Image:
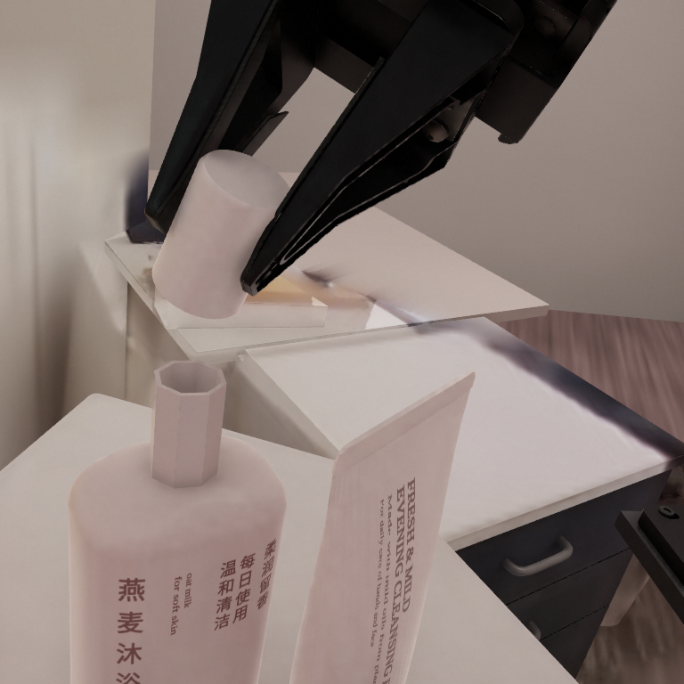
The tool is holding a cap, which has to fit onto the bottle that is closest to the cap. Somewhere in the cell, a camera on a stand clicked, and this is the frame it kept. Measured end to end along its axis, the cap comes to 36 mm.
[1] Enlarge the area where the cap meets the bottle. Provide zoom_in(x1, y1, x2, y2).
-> zoom_in(0, 60, 380, 440)
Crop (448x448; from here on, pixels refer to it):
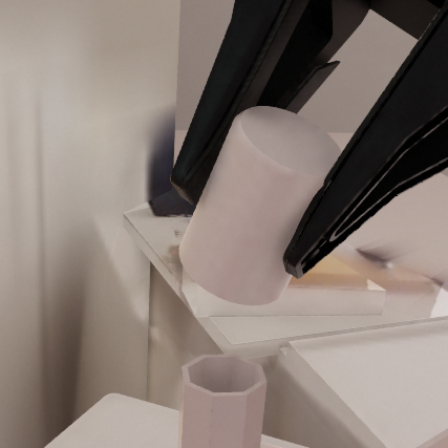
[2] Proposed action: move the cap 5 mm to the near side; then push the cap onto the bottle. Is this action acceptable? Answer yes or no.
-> No. Swing the cap's rear end 16 degrees left and 16 degrees to the far side, pivoting on its bottom. Then make that move, and push it straight on.
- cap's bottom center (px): [234, 265]
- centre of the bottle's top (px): [224, 374]
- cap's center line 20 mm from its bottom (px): [265, 199]
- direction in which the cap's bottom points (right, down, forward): [-0.46, 0.67, 0.58]
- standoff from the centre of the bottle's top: 27 mm
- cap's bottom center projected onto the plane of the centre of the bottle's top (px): [226, 364]
